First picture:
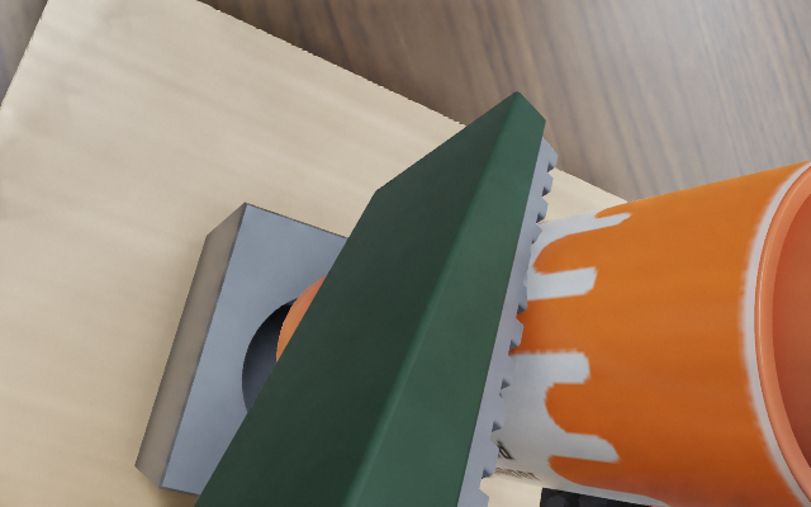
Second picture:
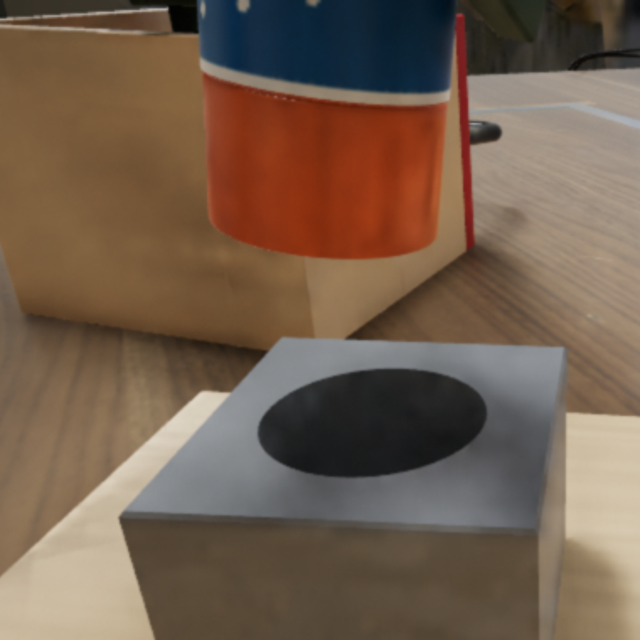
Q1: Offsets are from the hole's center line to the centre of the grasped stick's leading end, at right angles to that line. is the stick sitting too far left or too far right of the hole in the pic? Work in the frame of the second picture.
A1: too far left
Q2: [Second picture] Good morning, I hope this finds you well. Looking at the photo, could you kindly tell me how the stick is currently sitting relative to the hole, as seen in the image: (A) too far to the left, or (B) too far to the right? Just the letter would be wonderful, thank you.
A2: A
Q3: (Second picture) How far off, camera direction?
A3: 3.0 mm too far from the camera.
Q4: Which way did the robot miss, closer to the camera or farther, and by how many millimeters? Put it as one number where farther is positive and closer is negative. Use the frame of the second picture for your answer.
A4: +3.0 mm
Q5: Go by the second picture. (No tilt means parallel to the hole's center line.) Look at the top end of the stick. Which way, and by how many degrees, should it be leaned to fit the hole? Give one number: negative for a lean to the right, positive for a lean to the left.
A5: +8°
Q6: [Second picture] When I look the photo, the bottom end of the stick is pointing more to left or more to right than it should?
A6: left
